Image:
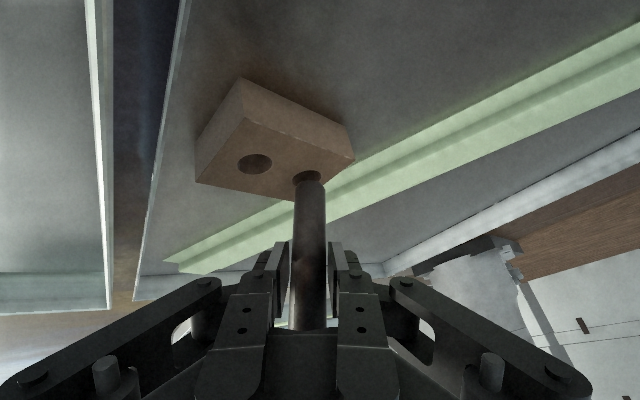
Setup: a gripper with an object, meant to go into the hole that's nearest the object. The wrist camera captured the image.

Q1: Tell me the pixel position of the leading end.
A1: [310, 186]

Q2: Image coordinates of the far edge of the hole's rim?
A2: [308, 186]

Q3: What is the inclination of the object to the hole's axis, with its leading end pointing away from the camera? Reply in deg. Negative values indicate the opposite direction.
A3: -3.1

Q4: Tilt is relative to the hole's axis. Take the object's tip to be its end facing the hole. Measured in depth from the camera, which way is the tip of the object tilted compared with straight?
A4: Toward the camera

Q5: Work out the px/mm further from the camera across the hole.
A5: 0.8

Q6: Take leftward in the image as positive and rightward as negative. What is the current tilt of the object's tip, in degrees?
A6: -12.7°

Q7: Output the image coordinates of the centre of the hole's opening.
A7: [306, 178]

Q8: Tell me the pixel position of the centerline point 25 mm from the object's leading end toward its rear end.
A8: [309, 226]

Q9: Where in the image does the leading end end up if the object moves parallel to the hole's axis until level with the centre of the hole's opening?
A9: [306, 171]

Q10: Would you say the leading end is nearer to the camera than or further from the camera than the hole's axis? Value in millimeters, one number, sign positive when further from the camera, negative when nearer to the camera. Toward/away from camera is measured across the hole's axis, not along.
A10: -9

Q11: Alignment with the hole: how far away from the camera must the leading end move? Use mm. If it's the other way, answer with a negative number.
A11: 9

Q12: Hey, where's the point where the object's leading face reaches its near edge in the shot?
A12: [308, 179]

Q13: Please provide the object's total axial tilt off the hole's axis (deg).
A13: 13.1°
